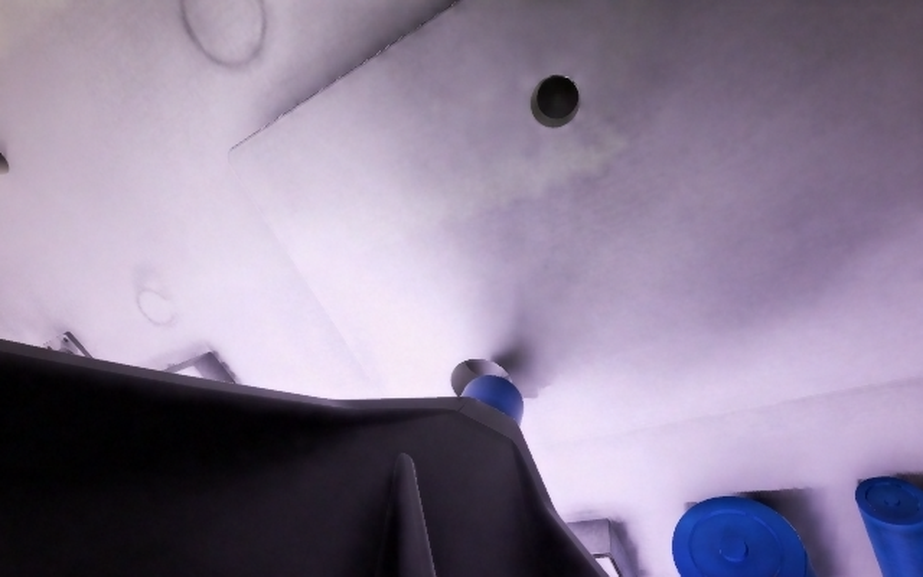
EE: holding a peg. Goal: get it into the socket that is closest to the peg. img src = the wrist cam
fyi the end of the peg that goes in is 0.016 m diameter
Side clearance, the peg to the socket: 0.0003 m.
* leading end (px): [492, 404]
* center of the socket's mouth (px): [480, 385]
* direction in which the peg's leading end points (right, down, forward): [0.24, -0.18, 0.95]
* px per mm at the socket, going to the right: 3.7
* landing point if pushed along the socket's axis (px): [497, 385]
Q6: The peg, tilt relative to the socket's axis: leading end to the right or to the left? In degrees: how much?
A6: 4 degrees right
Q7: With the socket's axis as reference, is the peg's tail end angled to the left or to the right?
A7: left
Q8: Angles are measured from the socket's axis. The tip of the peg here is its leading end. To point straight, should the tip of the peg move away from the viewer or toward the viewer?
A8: toward
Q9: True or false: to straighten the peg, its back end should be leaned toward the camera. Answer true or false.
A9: false
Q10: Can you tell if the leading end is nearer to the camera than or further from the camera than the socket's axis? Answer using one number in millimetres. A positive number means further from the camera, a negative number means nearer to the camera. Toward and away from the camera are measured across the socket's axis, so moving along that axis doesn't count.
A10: -2
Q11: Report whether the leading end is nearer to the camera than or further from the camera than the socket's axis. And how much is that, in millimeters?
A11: 2 mm nearer
